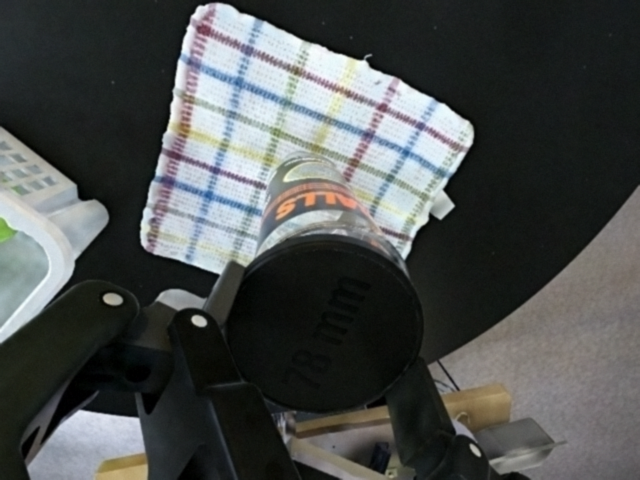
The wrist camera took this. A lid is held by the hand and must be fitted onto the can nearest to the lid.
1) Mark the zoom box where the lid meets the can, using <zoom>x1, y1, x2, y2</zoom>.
<zoom>70, 160, 380, 470</zoom>
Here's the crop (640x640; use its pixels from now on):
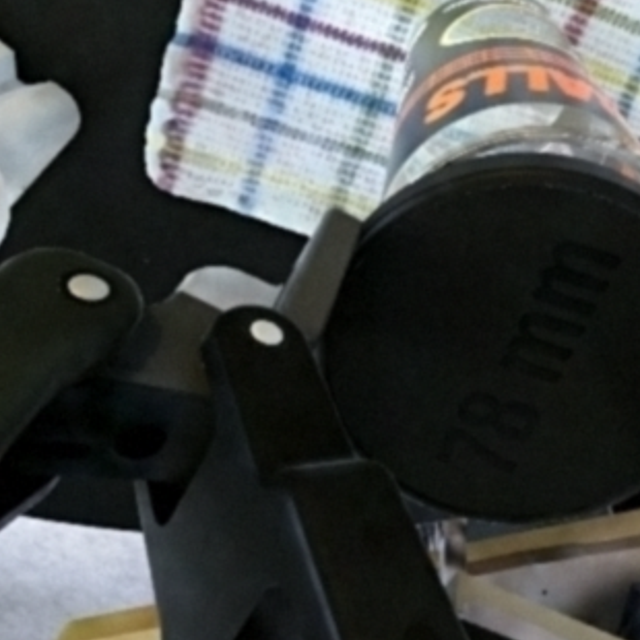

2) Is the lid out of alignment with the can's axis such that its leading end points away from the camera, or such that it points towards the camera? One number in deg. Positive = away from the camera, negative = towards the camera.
+4.0

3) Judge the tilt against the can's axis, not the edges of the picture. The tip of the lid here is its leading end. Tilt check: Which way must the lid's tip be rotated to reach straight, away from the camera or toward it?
The tip must be rotated 4.0° toward the camera.

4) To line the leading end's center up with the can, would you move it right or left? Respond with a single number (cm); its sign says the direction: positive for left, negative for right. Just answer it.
-0.50

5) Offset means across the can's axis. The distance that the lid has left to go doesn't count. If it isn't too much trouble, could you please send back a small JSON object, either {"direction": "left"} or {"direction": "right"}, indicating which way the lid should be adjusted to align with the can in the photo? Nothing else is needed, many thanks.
{"direction": "right"}

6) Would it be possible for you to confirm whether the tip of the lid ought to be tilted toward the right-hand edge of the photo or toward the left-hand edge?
It ought to be tilted toward the left-hand edge.

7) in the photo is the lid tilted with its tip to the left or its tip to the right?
right

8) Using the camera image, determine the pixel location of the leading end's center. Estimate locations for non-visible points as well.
(522, 338)

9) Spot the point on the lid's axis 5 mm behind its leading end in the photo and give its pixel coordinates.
(523, 353)

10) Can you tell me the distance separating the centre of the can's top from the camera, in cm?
15.8 cm

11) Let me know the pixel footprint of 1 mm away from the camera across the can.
3.8

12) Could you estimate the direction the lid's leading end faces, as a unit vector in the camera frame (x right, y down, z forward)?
[-0.03, -0.34, 0.94]

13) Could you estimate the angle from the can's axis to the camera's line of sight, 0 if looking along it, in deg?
34.0

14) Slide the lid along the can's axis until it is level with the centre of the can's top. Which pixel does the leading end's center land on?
(515, 293)

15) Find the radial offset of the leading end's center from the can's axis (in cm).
0.50
